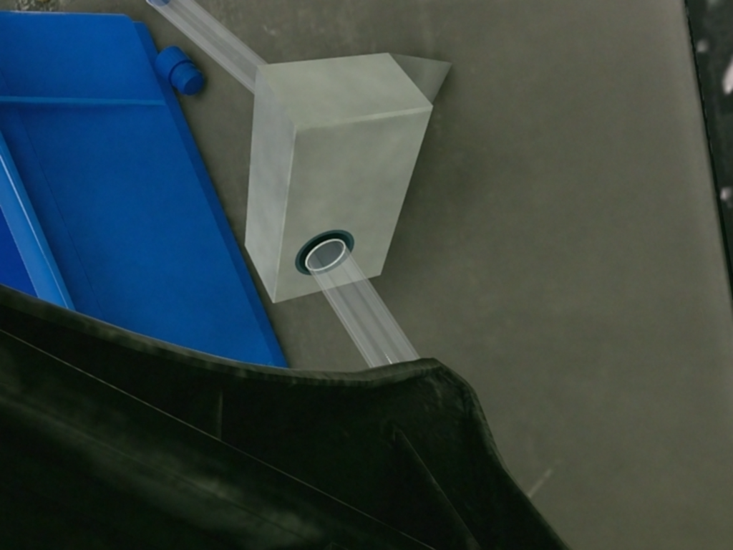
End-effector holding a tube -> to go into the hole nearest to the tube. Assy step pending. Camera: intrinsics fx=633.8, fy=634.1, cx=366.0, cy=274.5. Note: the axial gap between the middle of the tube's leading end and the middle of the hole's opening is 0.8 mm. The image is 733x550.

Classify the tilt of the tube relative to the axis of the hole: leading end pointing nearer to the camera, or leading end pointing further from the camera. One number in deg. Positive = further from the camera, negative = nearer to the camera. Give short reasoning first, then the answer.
Leading end at (325, 254)
30 mm back along its center line: (381, 341)
If it were straight, that would be at (375, 341)
The difference has a component of 3.2 px further from the camera
At about 1.77 px/mm, that's 3.2 / 1.77 = 1.8 mm
Its tail end leans asin(1.8 / 30) = 3° that way, so its leading end points nearer to the camera
Answer: -3
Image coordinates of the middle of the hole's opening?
(325, 253)
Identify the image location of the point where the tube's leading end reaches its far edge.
(331, 264)
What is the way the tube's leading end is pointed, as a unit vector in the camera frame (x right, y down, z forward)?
[-0.49, -0.73, 0.47]
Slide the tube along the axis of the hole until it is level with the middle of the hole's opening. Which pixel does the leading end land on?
(324, 252)
